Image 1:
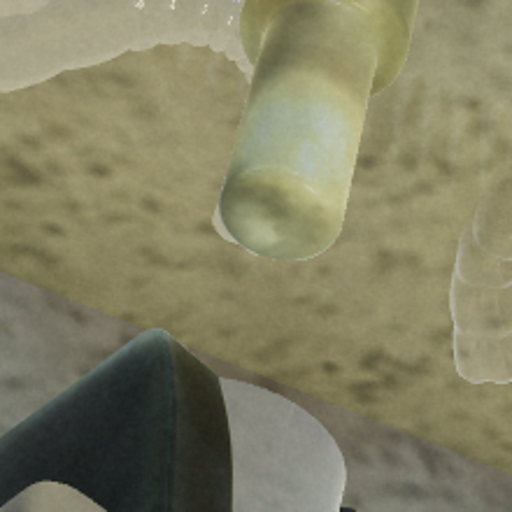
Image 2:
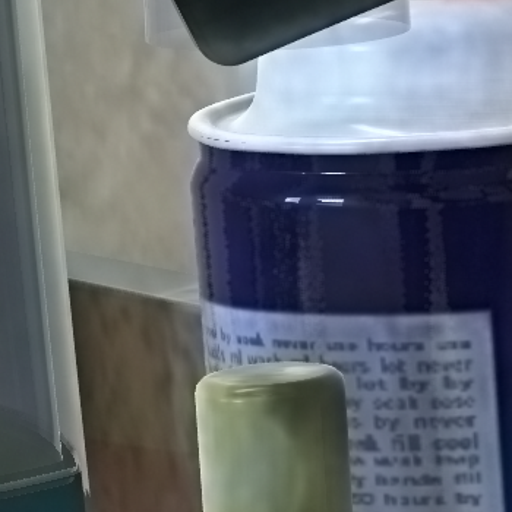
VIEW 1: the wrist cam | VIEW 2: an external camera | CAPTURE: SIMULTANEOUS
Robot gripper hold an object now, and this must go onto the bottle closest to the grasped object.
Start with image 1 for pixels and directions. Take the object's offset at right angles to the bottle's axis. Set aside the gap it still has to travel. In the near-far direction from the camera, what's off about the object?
It's too far from the camera.
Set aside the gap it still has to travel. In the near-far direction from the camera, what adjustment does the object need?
Move it nearer the camera.
